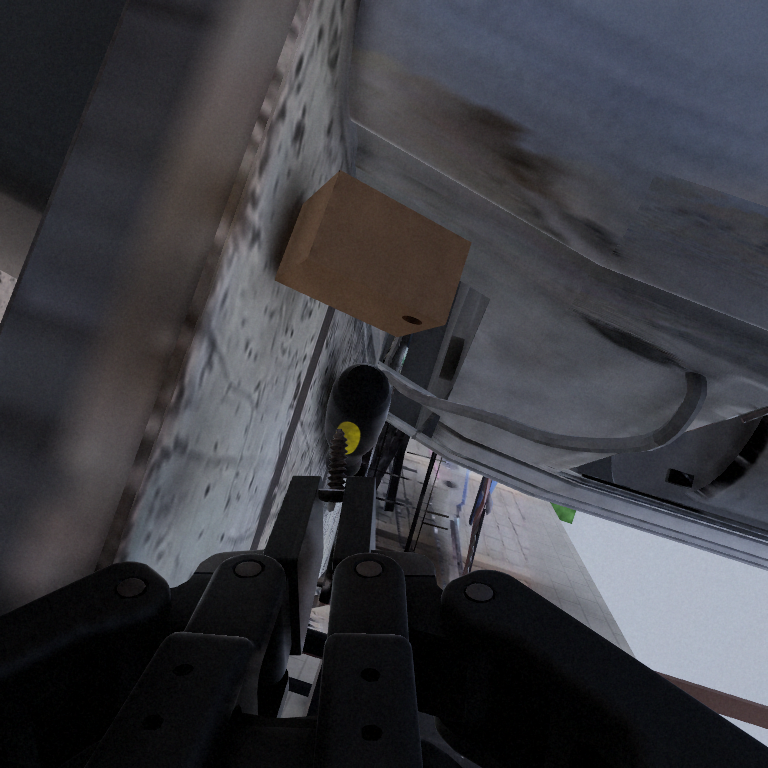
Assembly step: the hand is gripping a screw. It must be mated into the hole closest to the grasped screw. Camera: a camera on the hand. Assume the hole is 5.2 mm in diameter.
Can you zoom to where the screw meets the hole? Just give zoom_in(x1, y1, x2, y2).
zoom_in(200, 220, 520, 540)
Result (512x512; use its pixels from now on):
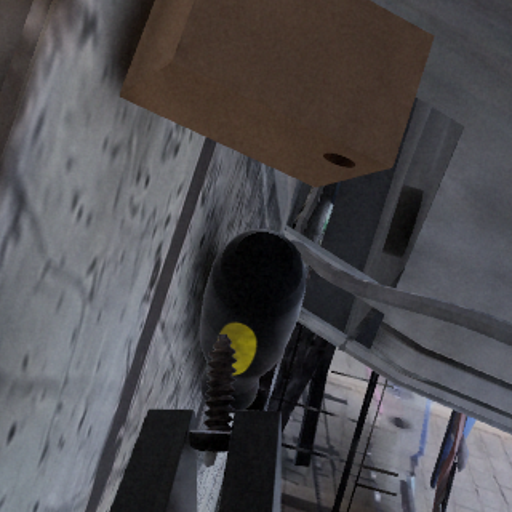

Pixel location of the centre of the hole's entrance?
x=339, y=160

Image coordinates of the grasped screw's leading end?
x=223, y=334

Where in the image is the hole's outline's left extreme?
x=323, y=154

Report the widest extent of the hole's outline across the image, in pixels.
34

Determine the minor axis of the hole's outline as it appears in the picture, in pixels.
10

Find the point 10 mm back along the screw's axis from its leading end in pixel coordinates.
x=218, y=403

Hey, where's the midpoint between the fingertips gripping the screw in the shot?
x=216, y=470

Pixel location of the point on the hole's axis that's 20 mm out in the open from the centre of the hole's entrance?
x=299, y=282

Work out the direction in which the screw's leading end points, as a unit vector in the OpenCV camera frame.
[0.05, -0.98, 0.18]

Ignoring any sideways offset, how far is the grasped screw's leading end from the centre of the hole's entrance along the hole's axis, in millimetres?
31.3 mm

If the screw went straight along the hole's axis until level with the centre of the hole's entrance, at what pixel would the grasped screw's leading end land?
x=289, y=138

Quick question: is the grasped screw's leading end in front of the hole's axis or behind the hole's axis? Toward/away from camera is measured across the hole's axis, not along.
in front

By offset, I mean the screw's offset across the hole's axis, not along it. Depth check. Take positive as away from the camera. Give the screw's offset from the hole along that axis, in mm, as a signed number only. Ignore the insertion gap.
-2.3

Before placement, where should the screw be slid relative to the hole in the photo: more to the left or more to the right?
It should be slid more to the right.

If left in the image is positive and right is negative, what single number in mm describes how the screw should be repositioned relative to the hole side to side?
-8.2 mm

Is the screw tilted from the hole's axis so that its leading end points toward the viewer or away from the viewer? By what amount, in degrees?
0.7° toward
